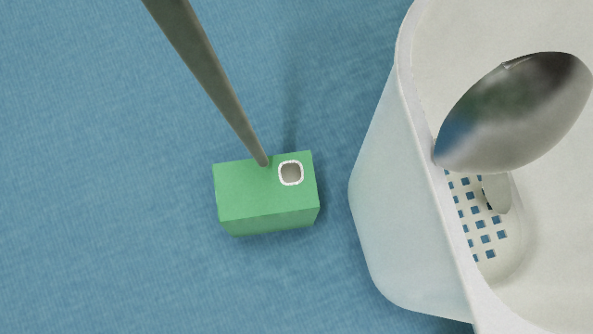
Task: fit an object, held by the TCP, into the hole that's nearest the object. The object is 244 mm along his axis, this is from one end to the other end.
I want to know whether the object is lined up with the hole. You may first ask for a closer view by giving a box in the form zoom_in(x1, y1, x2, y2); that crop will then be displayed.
zoom_in(190, 90, 320, 220)
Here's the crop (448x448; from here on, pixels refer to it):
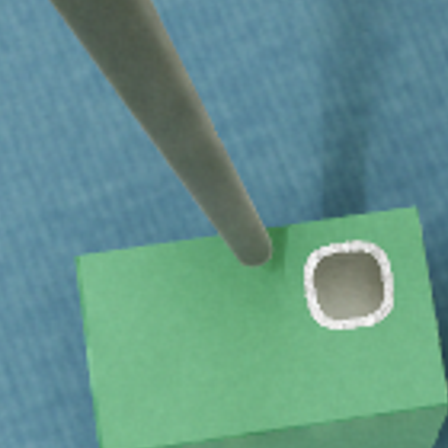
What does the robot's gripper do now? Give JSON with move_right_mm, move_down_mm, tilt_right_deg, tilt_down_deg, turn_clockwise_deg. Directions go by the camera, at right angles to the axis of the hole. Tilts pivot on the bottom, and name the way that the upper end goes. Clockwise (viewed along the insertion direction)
{"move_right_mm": 8.3, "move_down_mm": 2.0, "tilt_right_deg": 7, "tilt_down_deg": 3, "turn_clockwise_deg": 0}
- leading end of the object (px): (255, 251)
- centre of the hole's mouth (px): (348, 285)
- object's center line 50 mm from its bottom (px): (128, 40)
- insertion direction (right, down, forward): [-0.02, 0.21, 0.98]
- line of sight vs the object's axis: 18 degrees
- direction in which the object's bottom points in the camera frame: [0.11, 0.26, 0.96]
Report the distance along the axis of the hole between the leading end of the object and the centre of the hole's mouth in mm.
Unclear when looking along the axis: roughly 0 to 11 mm. A side view would help.
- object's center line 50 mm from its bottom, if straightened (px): (226, 80)
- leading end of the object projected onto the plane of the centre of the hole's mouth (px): (257, 262)
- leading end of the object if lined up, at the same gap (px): (349, 274)
